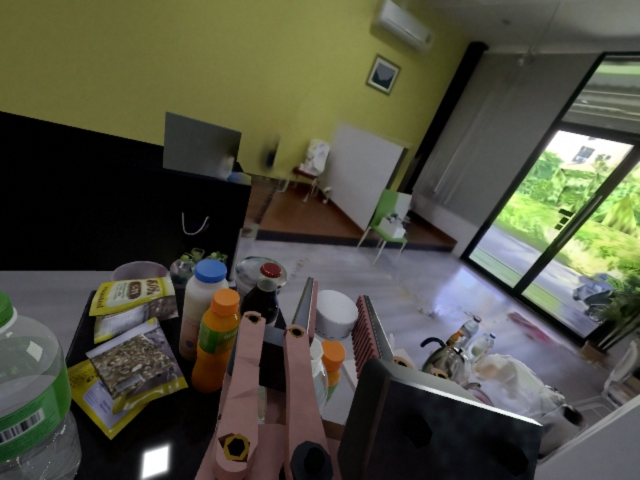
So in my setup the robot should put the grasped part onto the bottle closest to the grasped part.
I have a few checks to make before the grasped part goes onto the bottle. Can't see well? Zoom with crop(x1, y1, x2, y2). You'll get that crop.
crop(270, 280, 390, 400)
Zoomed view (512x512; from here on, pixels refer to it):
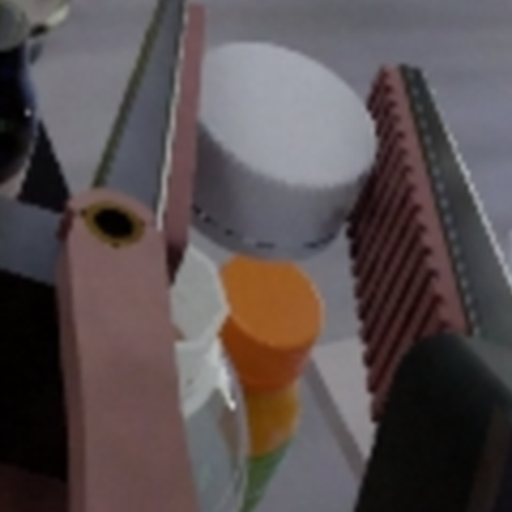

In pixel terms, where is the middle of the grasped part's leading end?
(251, 179)

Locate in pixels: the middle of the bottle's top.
(160, 287)

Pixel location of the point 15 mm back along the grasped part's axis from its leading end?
(285, 106)

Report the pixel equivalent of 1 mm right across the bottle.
5.9

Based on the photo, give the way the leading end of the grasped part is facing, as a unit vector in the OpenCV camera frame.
[-0.31, 0.85, 0.43]

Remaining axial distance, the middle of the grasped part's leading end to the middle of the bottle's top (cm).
3.51 cm

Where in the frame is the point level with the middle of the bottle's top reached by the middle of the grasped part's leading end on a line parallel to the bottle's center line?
(180, 327)

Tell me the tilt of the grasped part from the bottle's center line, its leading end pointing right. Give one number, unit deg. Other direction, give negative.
0.5

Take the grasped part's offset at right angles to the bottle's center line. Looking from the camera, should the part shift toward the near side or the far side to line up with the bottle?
Far side

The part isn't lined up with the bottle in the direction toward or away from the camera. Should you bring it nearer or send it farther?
Farther

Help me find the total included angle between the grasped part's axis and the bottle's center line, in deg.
0.7 degrees
